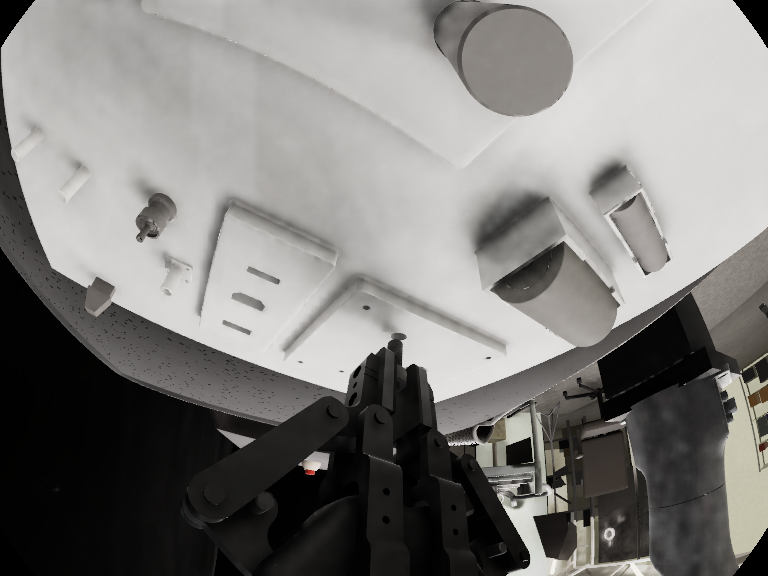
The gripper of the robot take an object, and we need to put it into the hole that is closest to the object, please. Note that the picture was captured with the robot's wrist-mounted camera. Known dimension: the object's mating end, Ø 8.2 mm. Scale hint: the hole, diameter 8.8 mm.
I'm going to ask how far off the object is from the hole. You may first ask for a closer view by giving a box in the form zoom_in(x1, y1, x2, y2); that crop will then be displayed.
zoom_in(350, 290, 450, 390)
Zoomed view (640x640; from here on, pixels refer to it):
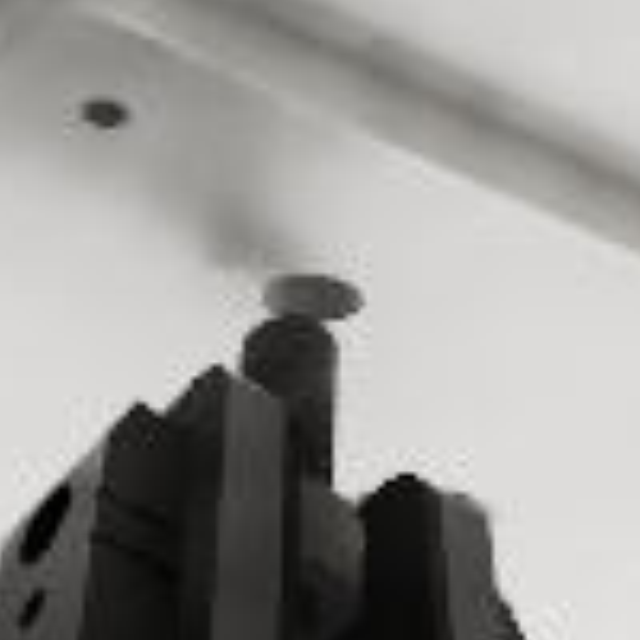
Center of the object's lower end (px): (289, 348)
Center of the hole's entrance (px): (310, 300)
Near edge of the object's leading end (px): (291, 311)
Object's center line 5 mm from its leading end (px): (287, 389)
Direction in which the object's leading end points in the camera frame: [0.07, -0.54, 0.84]
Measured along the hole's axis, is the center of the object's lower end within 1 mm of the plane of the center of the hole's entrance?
No
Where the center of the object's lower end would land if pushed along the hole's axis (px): (293, 284)
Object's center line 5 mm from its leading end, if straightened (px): (286, 401)
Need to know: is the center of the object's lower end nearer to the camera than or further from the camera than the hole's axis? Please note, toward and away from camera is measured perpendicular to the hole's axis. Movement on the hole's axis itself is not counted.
Nearer
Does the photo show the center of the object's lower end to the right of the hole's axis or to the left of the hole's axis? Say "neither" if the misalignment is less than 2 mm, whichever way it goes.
neither
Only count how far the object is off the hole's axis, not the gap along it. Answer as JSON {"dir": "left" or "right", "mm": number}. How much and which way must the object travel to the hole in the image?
{"dir": "right", "mm": 1.5}
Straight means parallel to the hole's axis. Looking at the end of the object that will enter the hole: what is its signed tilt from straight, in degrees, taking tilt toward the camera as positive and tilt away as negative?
-20°
